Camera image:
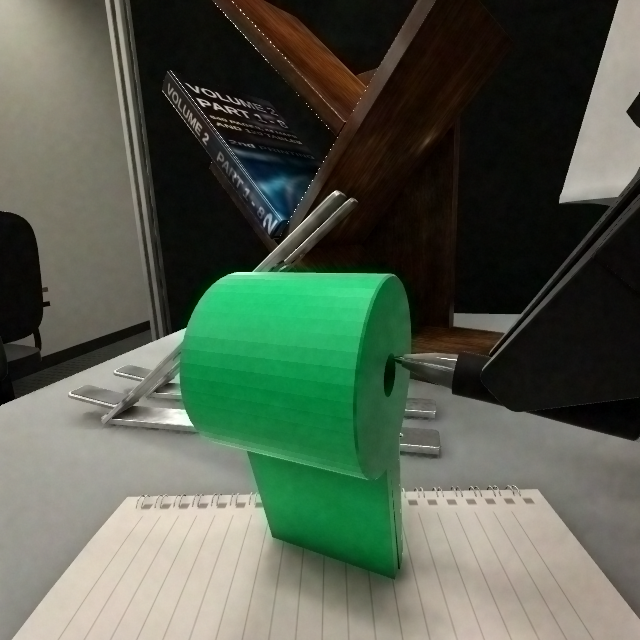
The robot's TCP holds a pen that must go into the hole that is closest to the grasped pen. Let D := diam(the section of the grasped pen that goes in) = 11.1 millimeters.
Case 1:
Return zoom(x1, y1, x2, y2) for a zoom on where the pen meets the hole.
zoom(360, 290, 490, 420)
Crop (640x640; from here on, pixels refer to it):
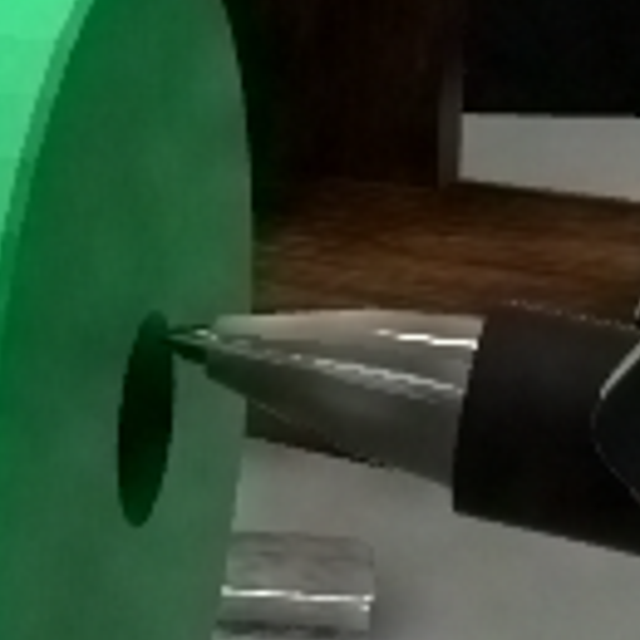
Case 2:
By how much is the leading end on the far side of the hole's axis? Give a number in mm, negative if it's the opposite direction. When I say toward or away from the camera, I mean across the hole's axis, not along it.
-3
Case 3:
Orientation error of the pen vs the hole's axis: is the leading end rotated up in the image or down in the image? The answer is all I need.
up
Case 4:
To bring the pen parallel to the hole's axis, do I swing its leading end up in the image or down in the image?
down
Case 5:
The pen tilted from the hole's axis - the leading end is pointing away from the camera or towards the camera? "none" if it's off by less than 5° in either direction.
none
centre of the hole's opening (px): [147, 418]
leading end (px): [161, 336]
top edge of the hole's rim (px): [157, 309]
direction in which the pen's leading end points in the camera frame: [-0.87, -0.17, 0.46]
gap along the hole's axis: 1 mm
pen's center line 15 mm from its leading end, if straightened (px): [447, 366]
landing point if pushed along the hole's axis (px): [142, 334]
